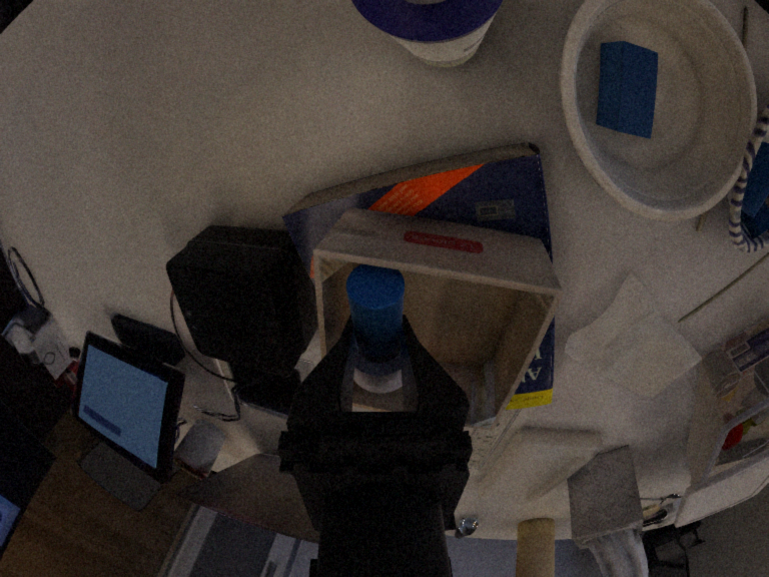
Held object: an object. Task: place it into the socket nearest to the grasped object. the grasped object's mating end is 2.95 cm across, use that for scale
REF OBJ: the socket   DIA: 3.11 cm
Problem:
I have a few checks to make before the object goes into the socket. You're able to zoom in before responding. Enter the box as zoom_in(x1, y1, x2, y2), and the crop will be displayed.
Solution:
zoom_in(320, 220, 480, 380)
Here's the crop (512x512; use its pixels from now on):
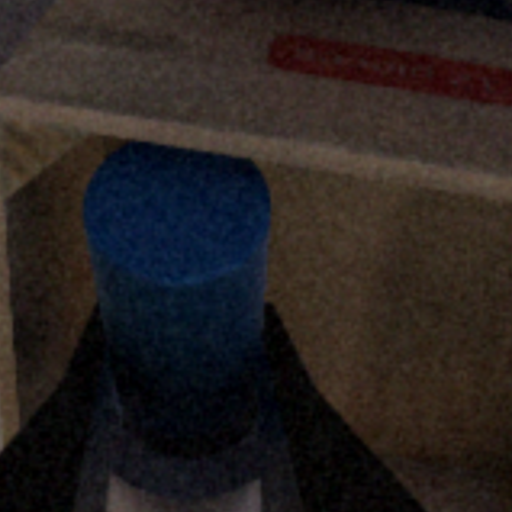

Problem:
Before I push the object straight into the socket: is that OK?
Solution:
No. Move the object 0.2 cm toward the viewer. Then slide it straight in.

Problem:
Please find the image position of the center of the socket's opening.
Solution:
(189, 389)

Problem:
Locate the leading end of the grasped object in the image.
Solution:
(186, 372)

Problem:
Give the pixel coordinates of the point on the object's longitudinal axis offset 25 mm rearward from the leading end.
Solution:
(182, 312)

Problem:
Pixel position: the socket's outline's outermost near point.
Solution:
(195, 458)

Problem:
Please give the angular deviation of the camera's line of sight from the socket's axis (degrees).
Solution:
27 degrees

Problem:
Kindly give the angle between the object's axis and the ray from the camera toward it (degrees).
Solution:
26 degrees

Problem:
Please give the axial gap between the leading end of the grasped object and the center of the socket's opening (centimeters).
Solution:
0.4 cm

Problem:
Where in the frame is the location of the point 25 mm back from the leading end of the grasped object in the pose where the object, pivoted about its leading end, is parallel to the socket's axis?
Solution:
(181, 309)

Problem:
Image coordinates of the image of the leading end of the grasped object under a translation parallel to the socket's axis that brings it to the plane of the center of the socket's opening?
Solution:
(187, 382)
